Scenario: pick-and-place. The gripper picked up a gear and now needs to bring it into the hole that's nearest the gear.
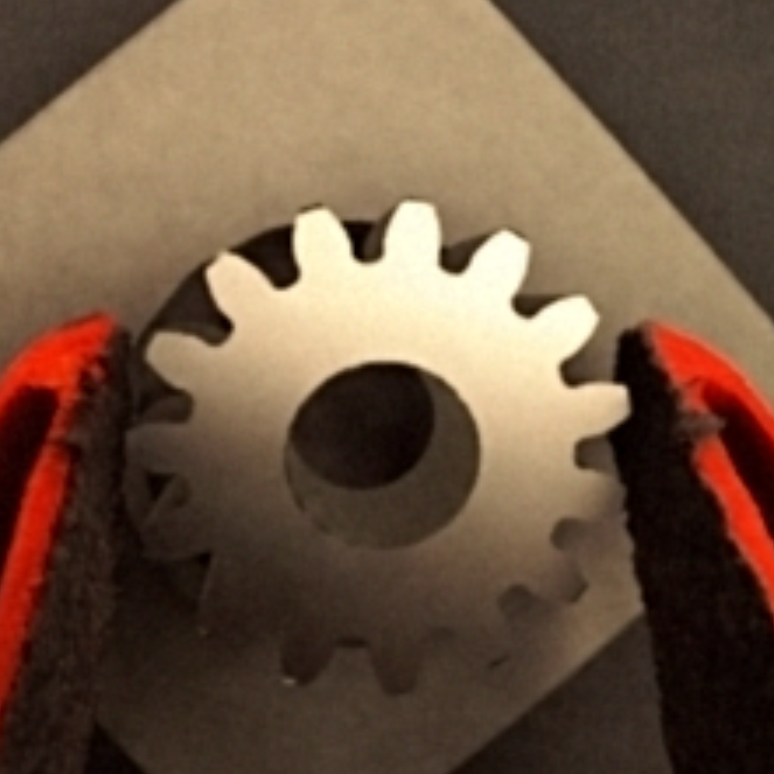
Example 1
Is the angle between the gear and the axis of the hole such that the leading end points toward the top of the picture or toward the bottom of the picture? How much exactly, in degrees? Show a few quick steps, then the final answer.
Leading end at (361, 418)
20 mm back along its center line: (377, 446)
If it were straight, that would be at (372, 439)
The difference has a component of 7.2 px toward the bottom of the picture
At about 11.43 px/mm, that's 7.2 / 11.43 = 0.6 mm
Its back end leans asin(0.6 / 20) = 2° that way, so its leading end points toward the top of the picture
=> up, 2°

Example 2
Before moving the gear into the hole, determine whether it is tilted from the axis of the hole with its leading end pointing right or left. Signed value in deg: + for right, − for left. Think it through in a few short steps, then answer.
Leading end at (361, 418)
20 mm back along its center line: (377, 446)
If it were straight, that would be at (372, 439)
The difference has a component of 5.6 px right
At about 11.76 px/mm, that's 5.6 / 11.76 = 0.5 mm
Its back end leans asin(0.5 / 20) = 1° that way, so its leading end points left
=> -1

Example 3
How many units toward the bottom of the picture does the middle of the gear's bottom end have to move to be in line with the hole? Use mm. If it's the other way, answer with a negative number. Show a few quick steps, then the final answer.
Leading end at (361, 418), hole at (336, 439)
Gap along the axis ≈ 1.9 mm
Pushed straight in, it lands at (360, 416)
Its miss has a component of 22.3 px toward the top of the picture
Scale that way ≈ 9.26 px/mm
Offset = 22.3 / 9.26 = 2.4 mm
=> 2.4

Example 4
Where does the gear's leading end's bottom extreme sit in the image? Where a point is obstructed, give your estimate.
(360, 611)

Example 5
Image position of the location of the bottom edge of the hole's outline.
(336, 649)

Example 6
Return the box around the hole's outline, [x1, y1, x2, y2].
[117, 221, 554, 648]

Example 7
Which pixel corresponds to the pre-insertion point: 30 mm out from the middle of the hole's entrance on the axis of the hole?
(346, 481)

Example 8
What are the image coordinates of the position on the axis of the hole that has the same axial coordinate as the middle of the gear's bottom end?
(337, 441)
